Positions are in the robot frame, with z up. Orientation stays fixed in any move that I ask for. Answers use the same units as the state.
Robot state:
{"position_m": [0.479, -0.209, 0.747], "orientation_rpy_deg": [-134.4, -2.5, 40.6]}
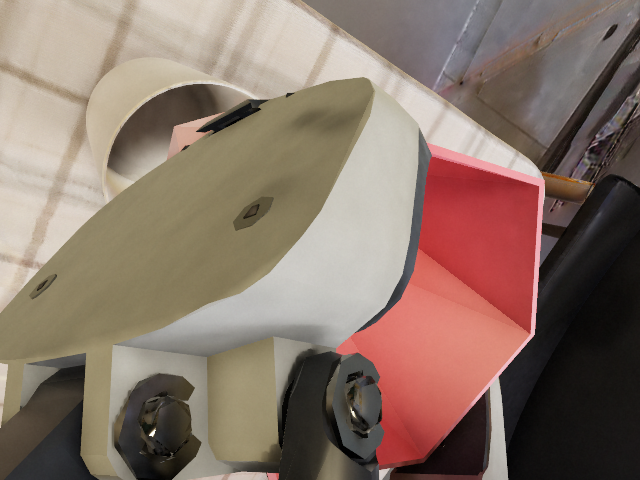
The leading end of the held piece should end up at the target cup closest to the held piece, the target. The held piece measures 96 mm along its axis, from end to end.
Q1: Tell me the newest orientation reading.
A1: [-134.4, -2.5, 40.6]
